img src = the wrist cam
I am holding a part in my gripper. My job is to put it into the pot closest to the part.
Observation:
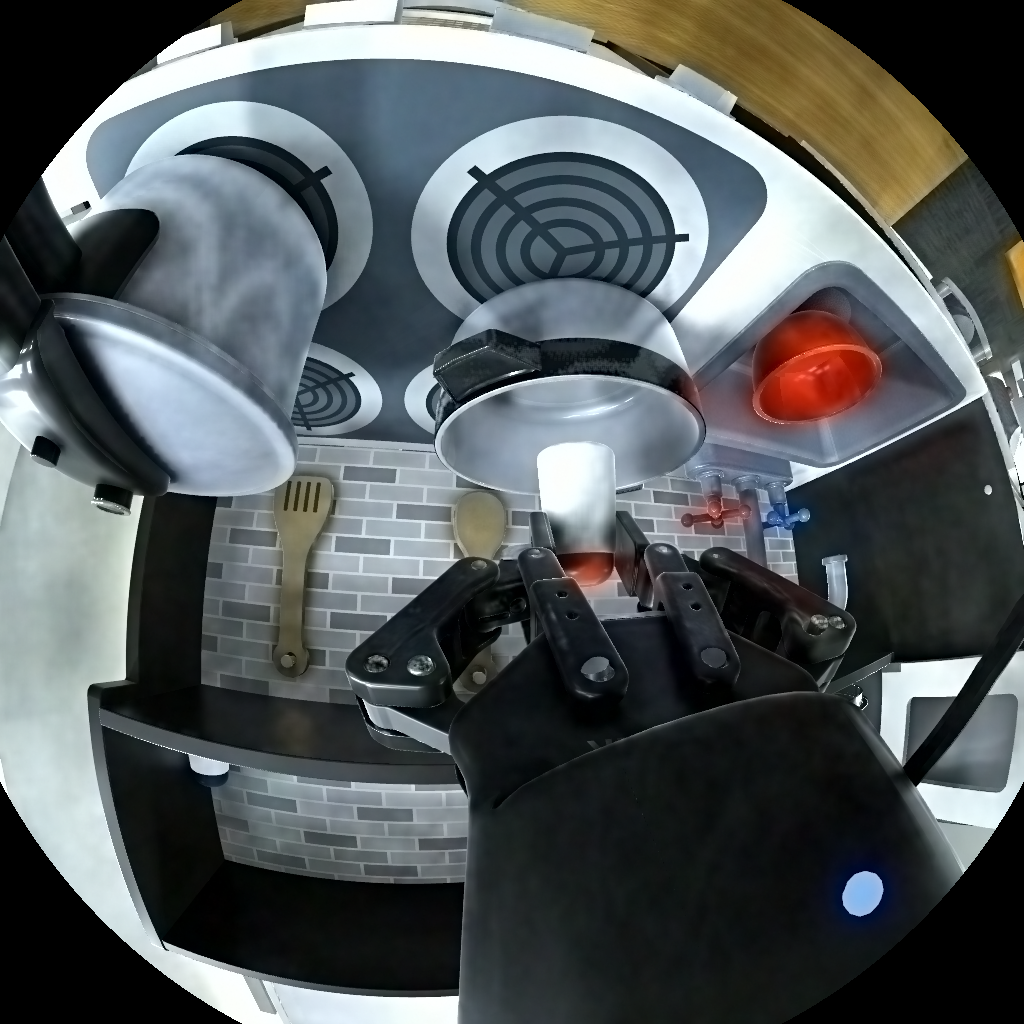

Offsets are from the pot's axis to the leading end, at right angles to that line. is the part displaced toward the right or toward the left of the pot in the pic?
toward the right
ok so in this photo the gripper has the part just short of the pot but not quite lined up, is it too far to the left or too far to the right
too far to the right
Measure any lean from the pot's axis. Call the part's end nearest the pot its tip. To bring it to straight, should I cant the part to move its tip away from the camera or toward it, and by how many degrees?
Tip away from the camera, 4°
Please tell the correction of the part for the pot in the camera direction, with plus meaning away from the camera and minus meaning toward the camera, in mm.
+5.2 mm
